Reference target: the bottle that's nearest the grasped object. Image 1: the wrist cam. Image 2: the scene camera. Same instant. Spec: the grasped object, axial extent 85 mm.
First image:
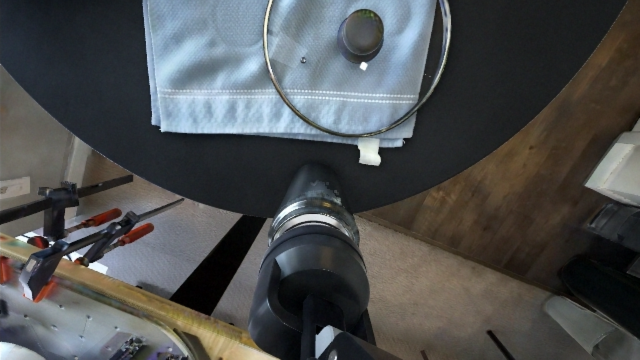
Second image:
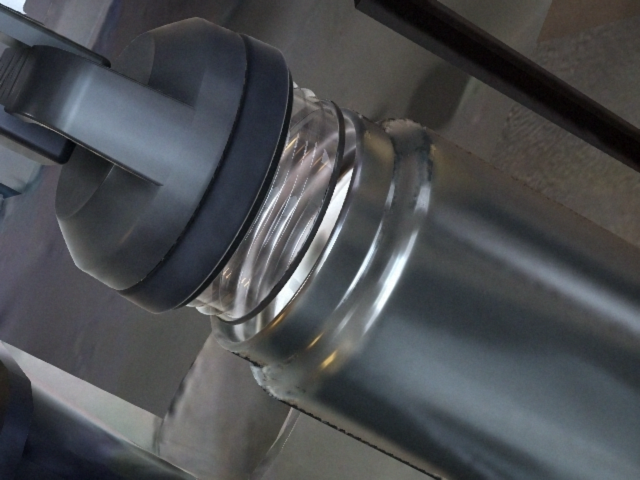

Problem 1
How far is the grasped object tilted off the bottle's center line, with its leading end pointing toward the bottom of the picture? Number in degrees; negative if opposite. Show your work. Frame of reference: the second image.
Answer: Leading end at (281, 214)
50 mm back along its center line: (123, 134)
If it were straight, that would be at (126, 131)
The difference has a component of 4.3 px toward the bottom of the picture
At about 3.74 px/mm, that's 4.3 / 3.74 = 1.1 mm
Its rear end leans asin(1.1 / 50) = 1° that way, so its leading end points toward the top of the picture
Answer: -1
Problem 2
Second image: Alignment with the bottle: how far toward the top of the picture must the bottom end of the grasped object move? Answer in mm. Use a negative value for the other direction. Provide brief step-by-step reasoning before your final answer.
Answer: Leading end at (281, 214), bottle at (283, 226)
Gap along the axis ≈ 1.5 mm
Pushed straight in, it lands at (286, 216)
Its miss has a component of 10.2 px toward the top of the picture
Scale that way ≈ 3.65 px/mm
Offset = 10.2 / 3.65 = 2.8 mm
Answer: -2.8
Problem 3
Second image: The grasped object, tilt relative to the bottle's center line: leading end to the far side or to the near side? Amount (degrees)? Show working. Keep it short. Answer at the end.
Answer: Leading end at (281, 214)
50 mm back along its center line: (123, 134)
If it were straight, that would be at (126, 131)
The difference has a component of 1.5 px to the far side
At about 1.07 px/mm, that's 1.5 / 1.07 = 1.4 mm
Its rear end leans asin(1.4 / 50) = 2° that way, so its leading end points to the near side
Answer: 2 deg to the near side
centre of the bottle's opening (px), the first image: (313, 252)
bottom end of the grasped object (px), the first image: (312, 257)
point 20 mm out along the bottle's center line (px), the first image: (312, 266)
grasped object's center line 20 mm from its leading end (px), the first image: (312, 272)
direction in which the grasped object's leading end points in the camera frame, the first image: [-0.04, -0.23, 0.97]
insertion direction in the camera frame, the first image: [0.00, -0.23, 0.97]
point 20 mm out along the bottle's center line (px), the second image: (222, 194)
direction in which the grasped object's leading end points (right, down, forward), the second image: [0.84, 0.42, 0.34]
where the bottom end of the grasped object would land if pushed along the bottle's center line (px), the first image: (312, 256)
